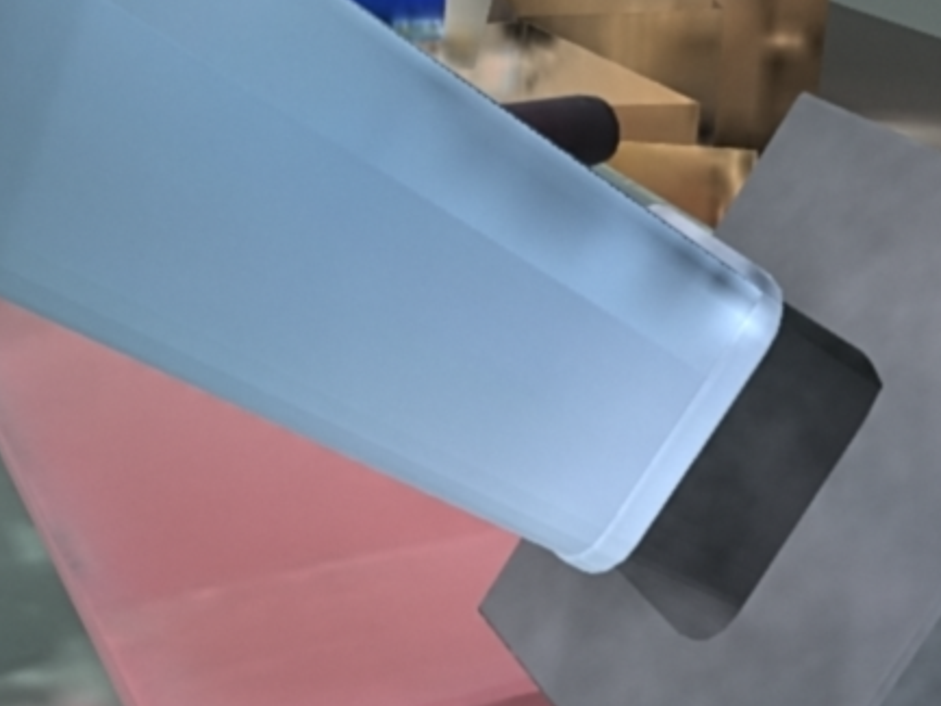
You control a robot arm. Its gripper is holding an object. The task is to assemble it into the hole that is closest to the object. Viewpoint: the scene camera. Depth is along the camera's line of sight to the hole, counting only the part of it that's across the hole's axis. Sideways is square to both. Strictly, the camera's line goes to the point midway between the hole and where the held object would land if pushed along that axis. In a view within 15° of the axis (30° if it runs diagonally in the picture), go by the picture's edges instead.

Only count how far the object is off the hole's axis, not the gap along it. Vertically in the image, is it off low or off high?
High
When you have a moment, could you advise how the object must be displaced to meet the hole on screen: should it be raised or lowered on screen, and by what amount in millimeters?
Lowered, 2 mm
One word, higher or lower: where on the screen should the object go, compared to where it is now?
lower
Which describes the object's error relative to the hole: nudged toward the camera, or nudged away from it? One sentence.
It's nudged away from the camera.
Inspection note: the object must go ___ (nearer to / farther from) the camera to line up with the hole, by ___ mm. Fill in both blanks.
Nearer to, 2 mm
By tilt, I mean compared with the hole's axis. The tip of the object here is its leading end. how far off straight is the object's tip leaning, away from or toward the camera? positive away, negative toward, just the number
-4°
